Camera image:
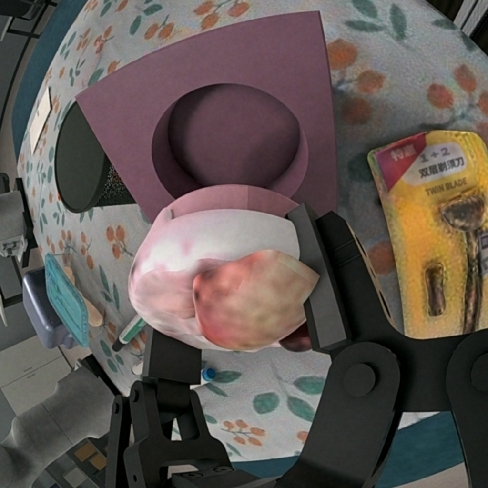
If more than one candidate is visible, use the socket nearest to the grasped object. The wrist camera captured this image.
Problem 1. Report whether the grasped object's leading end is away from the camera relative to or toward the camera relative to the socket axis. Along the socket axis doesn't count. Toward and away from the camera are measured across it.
away

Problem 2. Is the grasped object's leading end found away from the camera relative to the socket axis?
yes

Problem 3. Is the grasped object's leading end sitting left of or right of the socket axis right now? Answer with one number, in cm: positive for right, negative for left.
0.78

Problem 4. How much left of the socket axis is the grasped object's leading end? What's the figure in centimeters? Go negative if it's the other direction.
-0.78

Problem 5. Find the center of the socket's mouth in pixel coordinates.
(227, 162)

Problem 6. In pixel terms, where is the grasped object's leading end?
(236, 250)

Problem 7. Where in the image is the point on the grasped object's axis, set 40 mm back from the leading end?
(230, 359)

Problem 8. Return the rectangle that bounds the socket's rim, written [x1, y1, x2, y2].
[151, 83, 308, 220]

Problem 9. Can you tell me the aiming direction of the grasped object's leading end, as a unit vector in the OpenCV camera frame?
[0.03, -0.76, 0.65]

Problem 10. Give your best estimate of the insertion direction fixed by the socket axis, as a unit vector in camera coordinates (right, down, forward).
[0.04, -0.75, 0.66]

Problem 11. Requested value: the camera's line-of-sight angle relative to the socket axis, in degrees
30°

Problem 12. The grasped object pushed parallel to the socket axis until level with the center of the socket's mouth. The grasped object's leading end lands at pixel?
(241, 193)

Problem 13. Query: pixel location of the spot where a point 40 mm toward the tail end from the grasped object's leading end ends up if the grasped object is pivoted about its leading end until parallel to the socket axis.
(228, 358)
